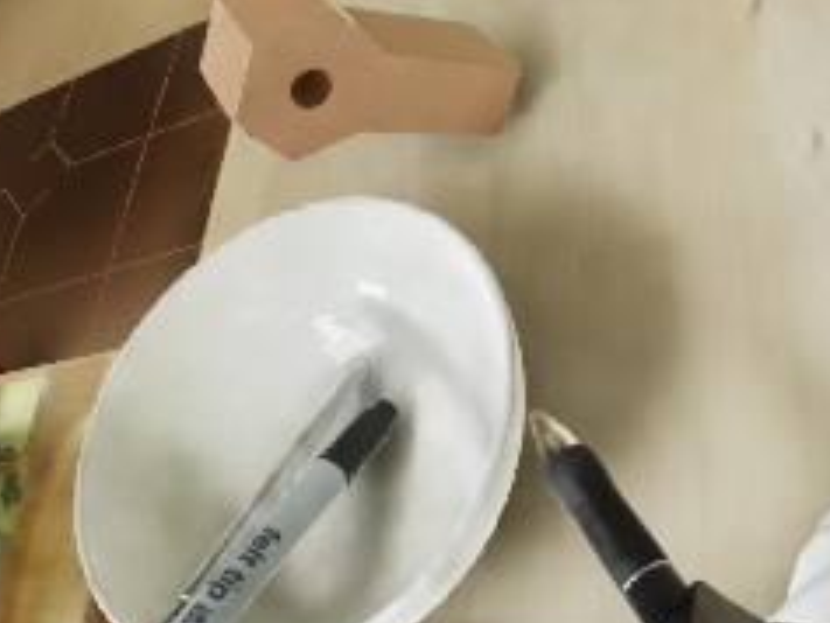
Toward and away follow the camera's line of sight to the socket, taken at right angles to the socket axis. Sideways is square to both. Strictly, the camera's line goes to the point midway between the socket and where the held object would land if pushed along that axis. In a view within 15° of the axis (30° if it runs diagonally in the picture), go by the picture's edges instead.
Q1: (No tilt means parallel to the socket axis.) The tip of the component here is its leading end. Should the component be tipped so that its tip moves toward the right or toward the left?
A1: Its tip should move toward the left.
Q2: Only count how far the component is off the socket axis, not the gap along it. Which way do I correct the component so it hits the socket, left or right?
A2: right
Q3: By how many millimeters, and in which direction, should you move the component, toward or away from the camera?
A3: 2 mm toward the camera
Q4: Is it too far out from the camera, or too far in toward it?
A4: Too far out from the camera, 2 mm.
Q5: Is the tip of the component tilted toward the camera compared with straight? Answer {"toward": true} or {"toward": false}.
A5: {"toward": true}
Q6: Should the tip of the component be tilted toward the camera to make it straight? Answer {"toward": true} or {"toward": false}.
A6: {"toward": false}
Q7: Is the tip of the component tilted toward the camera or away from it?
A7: toward
